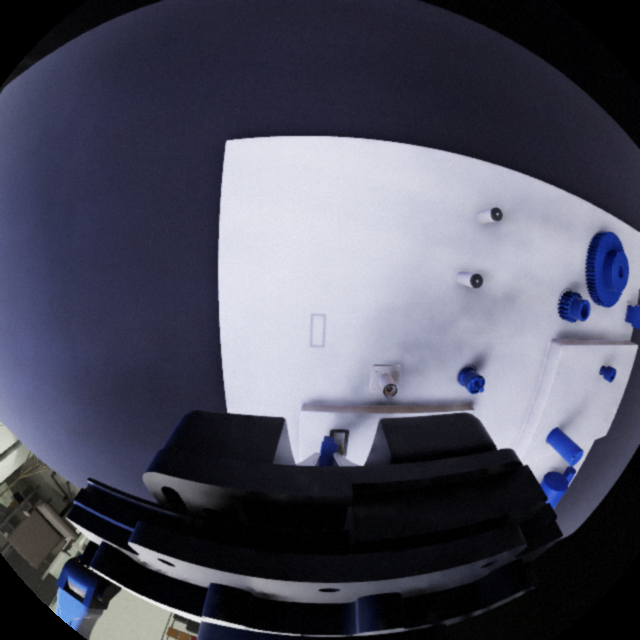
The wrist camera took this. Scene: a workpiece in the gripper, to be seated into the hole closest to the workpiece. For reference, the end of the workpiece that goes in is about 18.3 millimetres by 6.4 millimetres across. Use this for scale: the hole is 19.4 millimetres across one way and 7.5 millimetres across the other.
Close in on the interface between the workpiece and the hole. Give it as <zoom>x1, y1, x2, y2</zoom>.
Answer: <zoom>280, 400, 380, 500</zoom>
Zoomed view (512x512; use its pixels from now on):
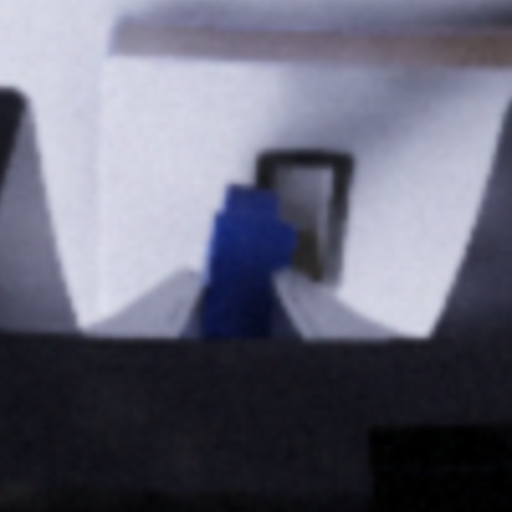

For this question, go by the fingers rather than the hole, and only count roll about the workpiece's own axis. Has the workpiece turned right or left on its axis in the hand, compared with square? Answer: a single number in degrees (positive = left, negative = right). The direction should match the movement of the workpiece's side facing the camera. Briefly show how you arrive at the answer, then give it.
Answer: Across its leading end, its midline runs from (212, 243) to (263, 251)
Square in the fingers, that would run from (212, 247) to (264, 248)
So it's rolled about 10° right
Answer: -10

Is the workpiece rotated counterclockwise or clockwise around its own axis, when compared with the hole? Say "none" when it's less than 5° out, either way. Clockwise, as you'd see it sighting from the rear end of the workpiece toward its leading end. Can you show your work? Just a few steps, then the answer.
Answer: Across its leading end, its midline runs from (212, 243) to (263, 251)
Matched to the hole, that would run from (212, 246) to (264, 249)
So it's rolled about 8° clockwise
Answer: clockwise

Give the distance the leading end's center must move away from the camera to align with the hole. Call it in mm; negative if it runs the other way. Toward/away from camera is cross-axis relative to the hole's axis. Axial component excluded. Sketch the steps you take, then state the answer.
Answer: Leading end at (238, 247), hole at (298, 226)
Gap along the axis ≈ 4.7 mm
Pushed straight in, it lands at (238, 224)
Its miss has a component of 2.9 px closer to the camera
Scale that way ≈ 5.93 px/mm
Offset = 2.9 / 5.93 = 0.5 mm
Answer: 0.5

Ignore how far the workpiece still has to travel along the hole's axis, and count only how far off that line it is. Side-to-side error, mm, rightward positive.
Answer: -7.6 mm

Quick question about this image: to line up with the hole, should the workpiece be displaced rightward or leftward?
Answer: It should be displaced rightward.

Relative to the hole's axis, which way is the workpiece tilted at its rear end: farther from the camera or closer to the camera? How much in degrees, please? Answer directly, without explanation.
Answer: 8° closer

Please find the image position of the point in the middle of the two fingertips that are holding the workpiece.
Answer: (232, 298)

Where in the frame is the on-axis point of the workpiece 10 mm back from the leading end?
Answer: (236, 291)

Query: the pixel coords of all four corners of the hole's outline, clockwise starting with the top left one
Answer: (274, 165), (335, 167), (321, 282), (263, 280)

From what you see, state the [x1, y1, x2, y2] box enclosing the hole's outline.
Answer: [263, 165, 335, 282]

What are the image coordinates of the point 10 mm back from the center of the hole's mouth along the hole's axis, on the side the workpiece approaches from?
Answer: (300, 277)

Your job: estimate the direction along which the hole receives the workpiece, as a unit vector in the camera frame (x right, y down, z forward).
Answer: [0.03, -0.23, 0.97]

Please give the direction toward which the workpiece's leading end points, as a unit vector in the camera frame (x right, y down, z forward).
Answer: [0.04, -0.10, 0.99]

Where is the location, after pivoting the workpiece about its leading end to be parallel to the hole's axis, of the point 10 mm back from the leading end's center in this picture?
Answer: (237, 300)

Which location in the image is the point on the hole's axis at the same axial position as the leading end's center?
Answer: (299, 249)

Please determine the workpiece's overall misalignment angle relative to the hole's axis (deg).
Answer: 8
